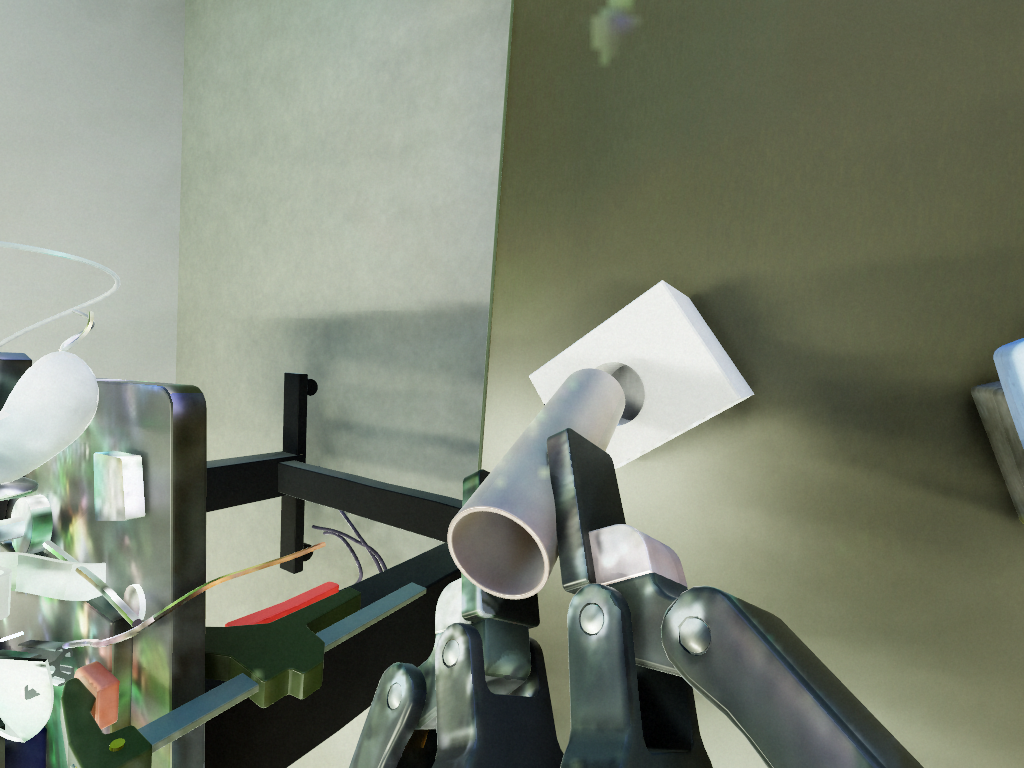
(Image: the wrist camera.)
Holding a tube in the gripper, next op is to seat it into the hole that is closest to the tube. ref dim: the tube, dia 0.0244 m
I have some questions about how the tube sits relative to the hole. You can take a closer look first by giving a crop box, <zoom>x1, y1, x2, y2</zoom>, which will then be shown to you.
<zoom>450, 280, 710, 540</zoom>
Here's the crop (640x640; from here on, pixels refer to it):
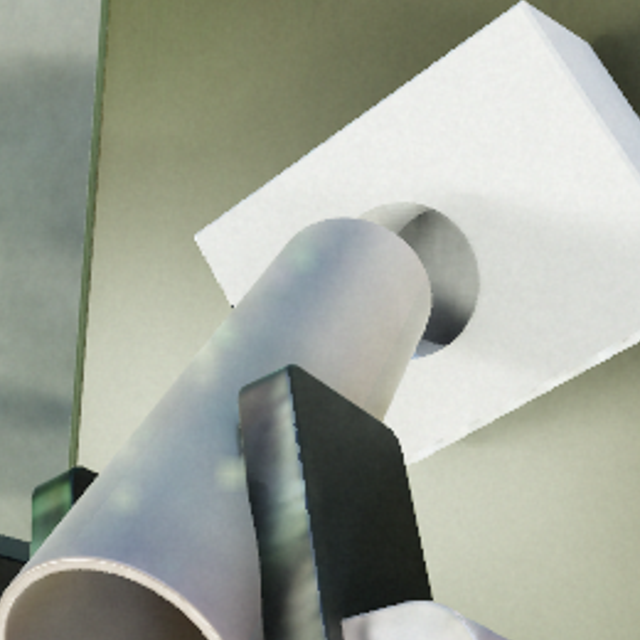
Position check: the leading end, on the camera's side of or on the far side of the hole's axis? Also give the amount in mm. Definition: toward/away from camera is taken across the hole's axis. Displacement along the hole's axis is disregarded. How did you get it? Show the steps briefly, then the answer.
Leading end at [350, 292], hole at [401, 280]
Gap along the axis ≈ 18.5 mm
Pushed straight in, it lands at [392, 288]
Its miss has a component of 8.9 px away from the camera
Scale that way ≈ 5.83 px/mm
Offset = 8.9 / 5.83 = 1.5 mm
Answer: far side, 1.5 mm
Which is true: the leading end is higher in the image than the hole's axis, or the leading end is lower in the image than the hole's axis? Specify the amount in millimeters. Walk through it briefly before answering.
Leading end at [350, 292], hole at [401, 280]
Gap along the axis ≈ 18.5 mm
Pushed straight in, it lands at [392, 288]
Its miss has a component of 6.6 px down in the image
Scale that way ≈ 6.08 px/mm
Offset = 6.6 / 6.08 = 1.1 mm
Answer: lower, 1.1 mm
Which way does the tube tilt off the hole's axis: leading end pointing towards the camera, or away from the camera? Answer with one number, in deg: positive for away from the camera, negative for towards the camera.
5
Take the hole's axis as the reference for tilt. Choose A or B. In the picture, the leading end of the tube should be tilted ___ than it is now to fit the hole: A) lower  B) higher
A
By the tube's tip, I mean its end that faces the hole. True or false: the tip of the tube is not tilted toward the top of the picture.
False
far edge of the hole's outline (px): [328, 287]
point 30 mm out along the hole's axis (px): [329, 287]
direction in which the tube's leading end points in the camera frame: [0.38, -0.35, 0.86]
